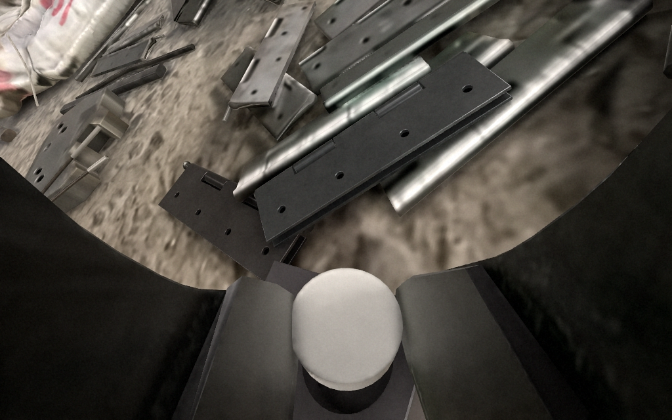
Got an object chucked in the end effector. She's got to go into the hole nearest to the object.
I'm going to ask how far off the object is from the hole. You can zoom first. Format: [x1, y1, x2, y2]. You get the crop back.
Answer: [280, 200, 500, 420]
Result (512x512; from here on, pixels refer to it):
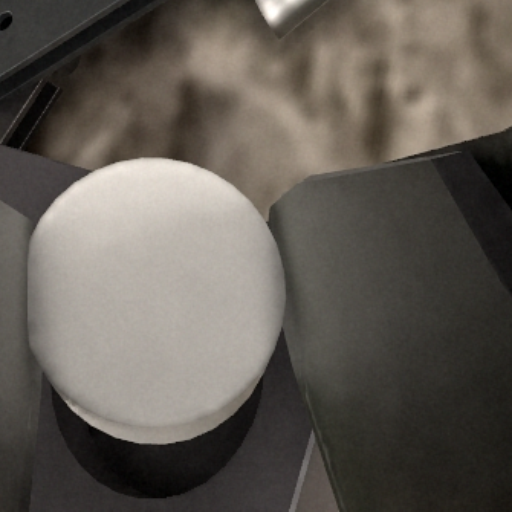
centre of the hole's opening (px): (151, 362)
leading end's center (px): (153, 313)
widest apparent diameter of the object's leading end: 244 px
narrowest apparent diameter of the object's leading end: 235 px
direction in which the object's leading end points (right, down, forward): [0.04, 0.55, 0.83]
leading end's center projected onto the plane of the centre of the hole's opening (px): (192, 332)
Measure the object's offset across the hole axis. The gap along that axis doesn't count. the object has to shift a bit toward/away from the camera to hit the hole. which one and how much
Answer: away, 4.3 mm
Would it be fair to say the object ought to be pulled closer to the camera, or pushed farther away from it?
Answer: pushed
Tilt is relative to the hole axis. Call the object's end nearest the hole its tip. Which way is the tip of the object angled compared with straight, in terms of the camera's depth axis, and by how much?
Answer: Away from the camera, 22°
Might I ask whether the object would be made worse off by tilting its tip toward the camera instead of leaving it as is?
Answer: No
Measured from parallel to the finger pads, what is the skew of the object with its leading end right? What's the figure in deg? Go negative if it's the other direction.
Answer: 1
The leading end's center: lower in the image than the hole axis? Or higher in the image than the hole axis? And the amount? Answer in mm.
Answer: higher, 5.8 mm
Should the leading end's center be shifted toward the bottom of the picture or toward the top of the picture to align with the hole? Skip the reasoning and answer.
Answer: down
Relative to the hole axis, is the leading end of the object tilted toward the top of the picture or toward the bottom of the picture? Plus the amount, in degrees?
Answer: down, 11°
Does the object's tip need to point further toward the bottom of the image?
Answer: No
